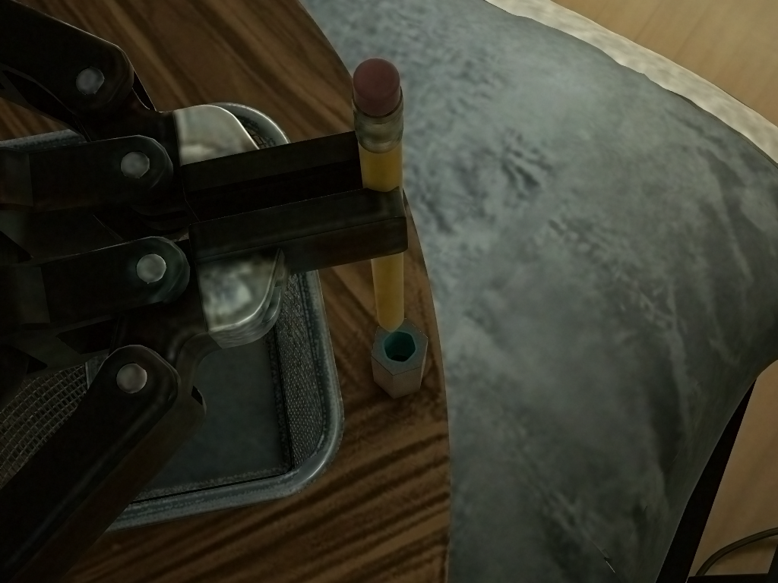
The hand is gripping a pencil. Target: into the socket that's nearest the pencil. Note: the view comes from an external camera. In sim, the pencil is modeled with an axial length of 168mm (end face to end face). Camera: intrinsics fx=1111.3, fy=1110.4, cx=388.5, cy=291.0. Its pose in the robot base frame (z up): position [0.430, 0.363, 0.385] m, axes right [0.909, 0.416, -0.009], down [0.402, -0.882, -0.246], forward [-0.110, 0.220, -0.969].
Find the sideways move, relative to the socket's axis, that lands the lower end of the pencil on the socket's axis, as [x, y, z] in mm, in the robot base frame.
[3.4, -1.8, 0.0]
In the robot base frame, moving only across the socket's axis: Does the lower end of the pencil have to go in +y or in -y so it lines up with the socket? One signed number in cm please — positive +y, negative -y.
-0.18
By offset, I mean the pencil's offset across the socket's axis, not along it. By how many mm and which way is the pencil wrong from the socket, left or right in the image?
2.3 mm left
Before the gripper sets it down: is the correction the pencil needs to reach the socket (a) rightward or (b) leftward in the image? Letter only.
a
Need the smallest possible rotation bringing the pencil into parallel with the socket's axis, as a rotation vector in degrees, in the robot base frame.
[0, 0, 0]
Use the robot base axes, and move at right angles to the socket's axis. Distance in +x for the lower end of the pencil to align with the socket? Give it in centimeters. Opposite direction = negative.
0.34
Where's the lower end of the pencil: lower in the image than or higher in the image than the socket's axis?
Higher
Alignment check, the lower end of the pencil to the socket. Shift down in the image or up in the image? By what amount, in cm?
0.31 cm down
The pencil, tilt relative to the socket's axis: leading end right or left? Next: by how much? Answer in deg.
0°
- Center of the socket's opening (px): [399, 346]
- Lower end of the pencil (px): [391, 331]
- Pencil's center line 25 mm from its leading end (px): [390, 310]
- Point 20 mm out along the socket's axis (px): [399, 332]
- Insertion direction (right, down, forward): [0.01, 0.25, 0.97]
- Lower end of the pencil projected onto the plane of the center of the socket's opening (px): [391, 336]
